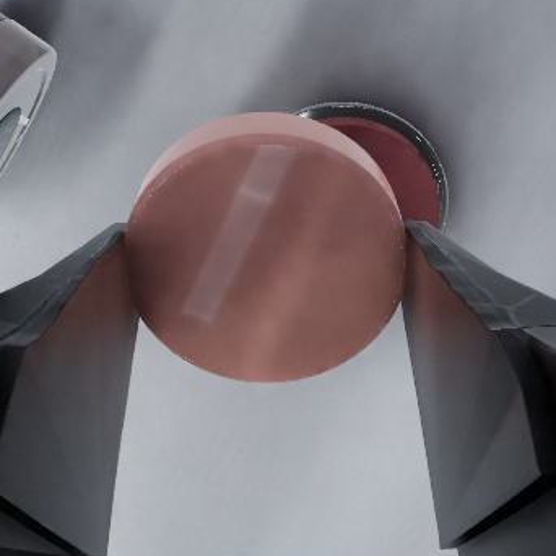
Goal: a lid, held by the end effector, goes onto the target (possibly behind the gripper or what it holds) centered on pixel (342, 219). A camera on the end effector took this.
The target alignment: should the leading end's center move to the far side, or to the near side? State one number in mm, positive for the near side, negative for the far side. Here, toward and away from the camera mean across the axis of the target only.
-8

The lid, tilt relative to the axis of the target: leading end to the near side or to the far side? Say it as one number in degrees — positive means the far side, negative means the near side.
0

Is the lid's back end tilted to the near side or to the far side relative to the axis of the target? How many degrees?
0°
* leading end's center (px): [266, 240]
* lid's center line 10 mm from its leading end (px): [265, 263]
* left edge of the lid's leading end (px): [133, 247]
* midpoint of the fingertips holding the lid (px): [265, 216]
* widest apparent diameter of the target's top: 199 px
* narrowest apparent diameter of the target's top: 176 px

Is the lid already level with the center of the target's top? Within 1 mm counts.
no
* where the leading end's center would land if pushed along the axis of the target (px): [268, 193]
